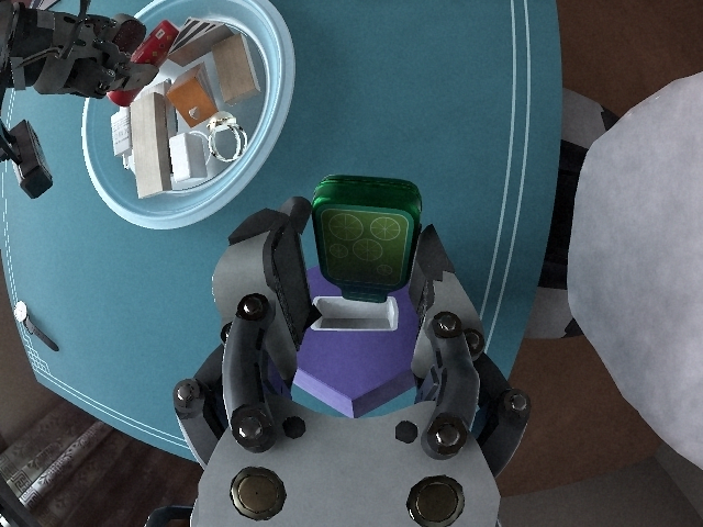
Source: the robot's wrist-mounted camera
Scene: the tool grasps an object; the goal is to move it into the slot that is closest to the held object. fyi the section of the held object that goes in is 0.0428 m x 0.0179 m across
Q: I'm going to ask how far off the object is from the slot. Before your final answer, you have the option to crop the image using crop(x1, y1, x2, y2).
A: crop(260, 170, 490, 400)
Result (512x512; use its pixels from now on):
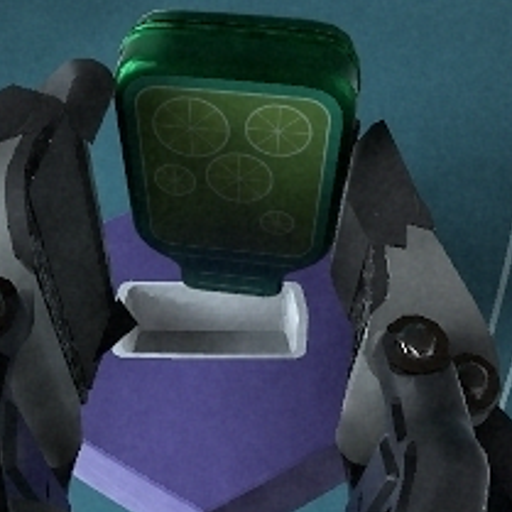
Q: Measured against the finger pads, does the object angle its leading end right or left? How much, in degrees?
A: 0 degrees
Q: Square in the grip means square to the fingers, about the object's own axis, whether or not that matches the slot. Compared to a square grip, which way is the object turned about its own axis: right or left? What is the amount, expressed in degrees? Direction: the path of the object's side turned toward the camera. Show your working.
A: Across its leading end, its midline runs from (188, 263) to (283, 273)
Square in the fingers, that would run from (187, 267) to (283, 269)
So it's rolled about 6° left
=> 6 degrees left
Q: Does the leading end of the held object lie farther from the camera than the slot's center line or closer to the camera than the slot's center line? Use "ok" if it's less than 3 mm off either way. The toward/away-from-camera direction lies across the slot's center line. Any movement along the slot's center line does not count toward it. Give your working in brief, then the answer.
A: Leading end at (235, 268), slot at (209, 318)
Gap along the axis ≈ 22.0 mm
Pushed straight in, it lands at (235, 319)
Its miss has a component of 1.0 px closer to the camera
Scale that way ≈ 3.25 px/mm
Offset = 1.0 / 3.25 = 0.3 mm
=> ok
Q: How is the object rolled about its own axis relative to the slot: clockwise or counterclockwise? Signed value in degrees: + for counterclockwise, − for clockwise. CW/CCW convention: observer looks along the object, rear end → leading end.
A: -7
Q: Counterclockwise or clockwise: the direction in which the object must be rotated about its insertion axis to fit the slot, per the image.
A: counterclockwise
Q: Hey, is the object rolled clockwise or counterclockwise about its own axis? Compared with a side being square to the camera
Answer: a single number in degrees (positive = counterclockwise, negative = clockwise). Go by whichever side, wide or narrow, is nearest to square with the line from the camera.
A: -7
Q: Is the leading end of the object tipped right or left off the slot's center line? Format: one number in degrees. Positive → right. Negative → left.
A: 0
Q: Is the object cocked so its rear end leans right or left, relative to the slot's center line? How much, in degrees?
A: 0 degrees
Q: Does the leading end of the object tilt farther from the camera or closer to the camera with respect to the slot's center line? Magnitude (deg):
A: 0 degrees
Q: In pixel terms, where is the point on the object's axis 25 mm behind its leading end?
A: (236, 195)
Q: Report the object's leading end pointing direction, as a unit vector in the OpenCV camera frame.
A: [0.03, 0.66, 0.75]
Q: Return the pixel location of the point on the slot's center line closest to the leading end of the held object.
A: (206, 268)
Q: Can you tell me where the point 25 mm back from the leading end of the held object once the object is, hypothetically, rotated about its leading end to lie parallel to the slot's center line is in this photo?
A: (235, 195)
